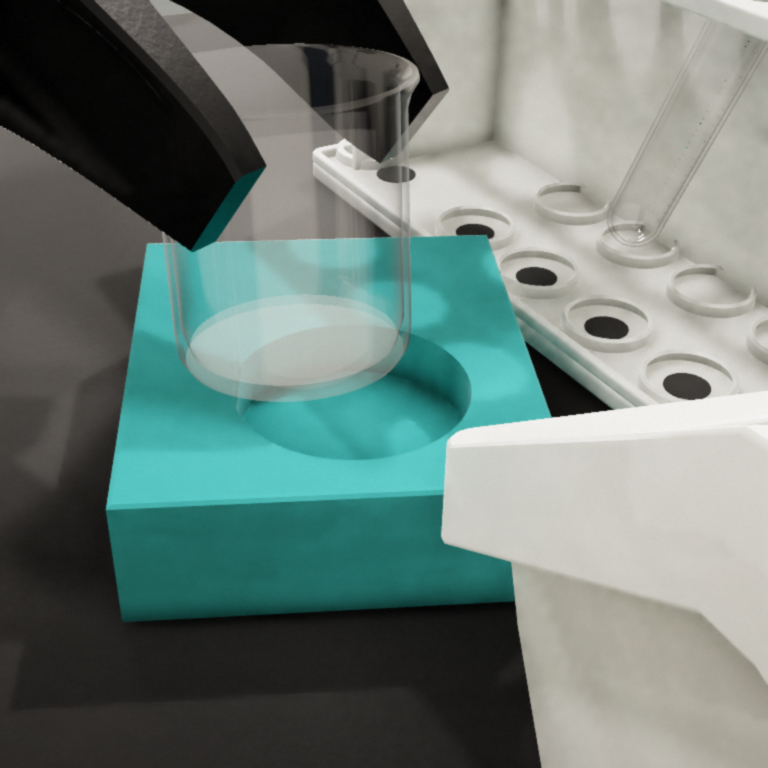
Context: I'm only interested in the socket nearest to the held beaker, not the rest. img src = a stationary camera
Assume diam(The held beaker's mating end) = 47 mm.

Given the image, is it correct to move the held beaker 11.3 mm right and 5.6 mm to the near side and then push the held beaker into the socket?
No. Swing the held beaker's top 2° right and 6° to the near side, pivoting on its leading end. Then make that move, and guide it straight in.
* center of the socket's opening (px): (351, 386)
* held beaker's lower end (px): (295, 349)
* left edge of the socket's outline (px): (231, 388)
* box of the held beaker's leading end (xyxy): [181, 302, 407, 404]
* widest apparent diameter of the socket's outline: 239 px
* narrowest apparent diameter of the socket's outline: 134 px
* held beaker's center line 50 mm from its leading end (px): (278, 103)
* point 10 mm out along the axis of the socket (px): (351, 344)
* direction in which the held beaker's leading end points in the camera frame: [0.02, 0.88, 0.47]
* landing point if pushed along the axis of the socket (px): (295, 371)
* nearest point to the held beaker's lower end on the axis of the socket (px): (351, 363)
